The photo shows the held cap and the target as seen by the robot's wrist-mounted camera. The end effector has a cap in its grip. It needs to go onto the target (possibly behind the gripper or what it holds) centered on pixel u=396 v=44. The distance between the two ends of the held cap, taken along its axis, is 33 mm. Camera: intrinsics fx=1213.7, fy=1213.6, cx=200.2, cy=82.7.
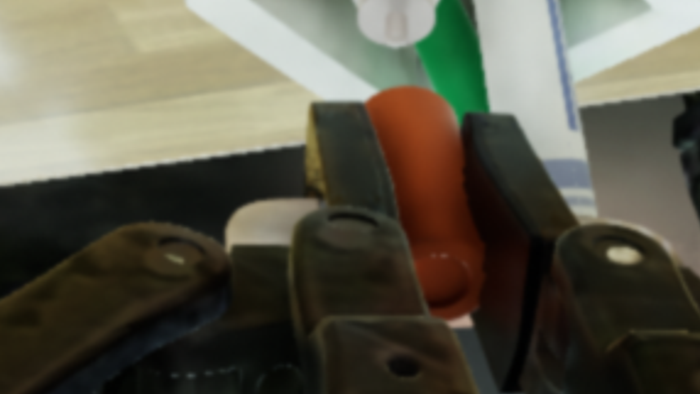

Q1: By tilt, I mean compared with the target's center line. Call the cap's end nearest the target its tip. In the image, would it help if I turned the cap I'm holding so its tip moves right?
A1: Yes
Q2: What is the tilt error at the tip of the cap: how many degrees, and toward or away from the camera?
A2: 21° away from the camera
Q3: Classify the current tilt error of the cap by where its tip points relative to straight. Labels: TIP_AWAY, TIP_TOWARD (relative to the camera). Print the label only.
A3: TIP_AWAY
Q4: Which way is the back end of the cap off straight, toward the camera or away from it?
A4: Toward the camera, by 21°.
